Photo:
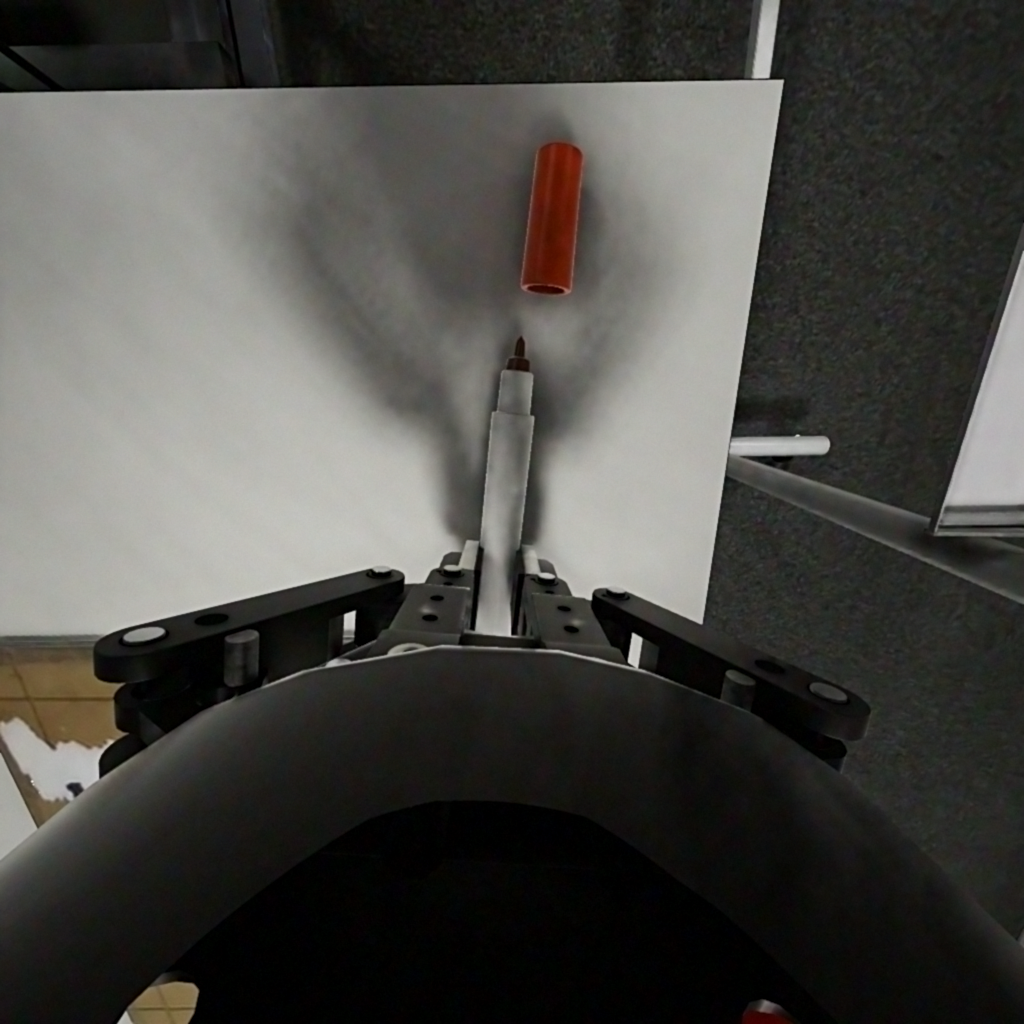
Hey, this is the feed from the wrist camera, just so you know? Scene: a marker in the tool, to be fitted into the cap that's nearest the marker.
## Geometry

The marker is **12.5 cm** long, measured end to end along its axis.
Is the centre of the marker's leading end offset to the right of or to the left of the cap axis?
left
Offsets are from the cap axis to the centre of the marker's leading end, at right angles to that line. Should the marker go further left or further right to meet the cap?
right
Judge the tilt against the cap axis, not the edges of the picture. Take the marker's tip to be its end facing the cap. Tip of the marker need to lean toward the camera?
Yes
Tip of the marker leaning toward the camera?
No
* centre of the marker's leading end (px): (521, 335)
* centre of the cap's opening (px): (545, 289)
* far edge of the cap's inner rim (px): (544, 293)
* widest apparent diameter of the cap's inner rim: 37 px
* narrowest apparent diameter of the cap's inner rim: 8 px
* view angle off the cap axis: 79 deg
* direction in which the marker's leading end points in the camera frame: [0.10, -0.97, -0.21]
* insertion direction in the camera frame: [0.09, -0.95, -0.31]
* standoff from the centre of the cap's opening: 0.014 m
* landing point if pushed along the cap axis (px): (525, 288)
